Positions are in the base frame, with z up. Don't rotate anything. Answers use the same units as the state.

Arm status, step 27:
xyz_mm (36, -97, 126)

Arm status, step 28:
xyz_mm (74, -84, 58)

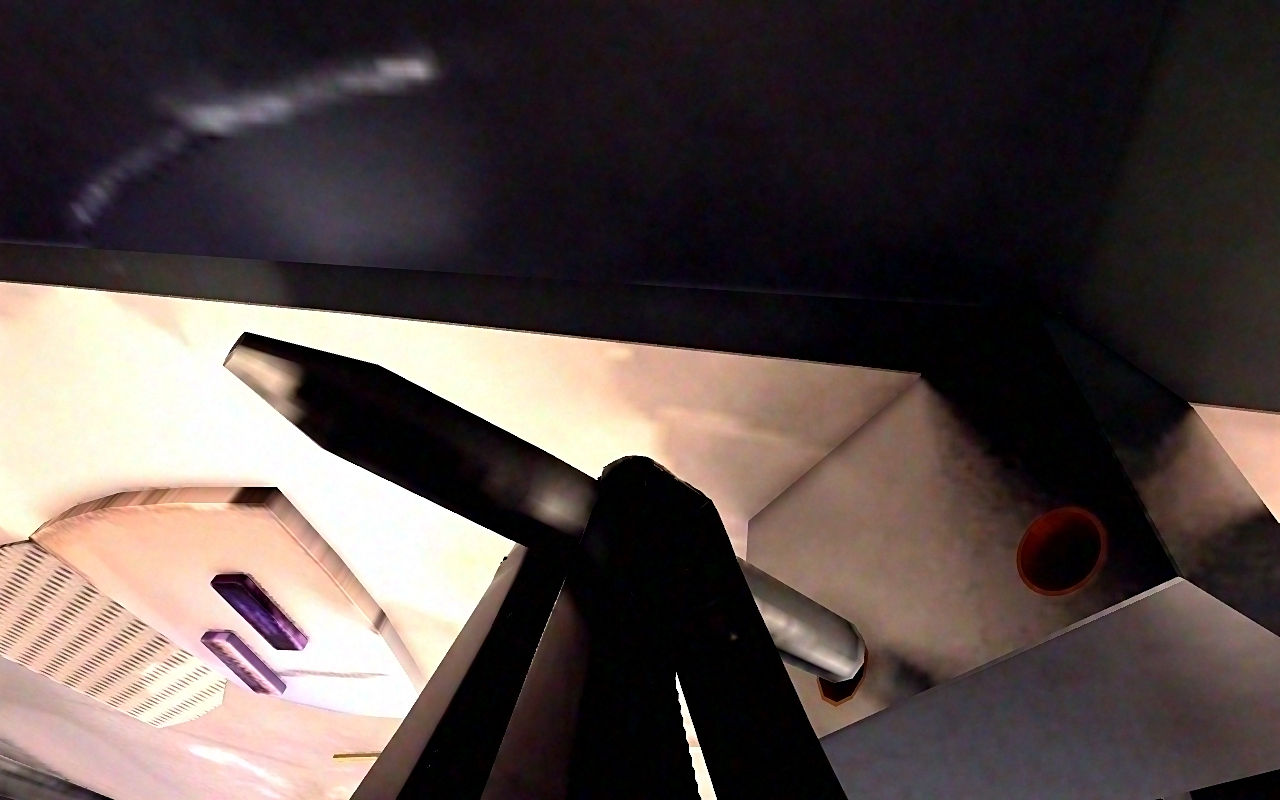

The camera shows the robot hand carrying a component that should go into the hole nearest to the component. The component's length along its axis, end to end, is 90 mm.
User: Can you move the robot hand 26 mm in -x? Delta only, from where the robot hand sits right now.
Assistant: (-26, 0, 0)
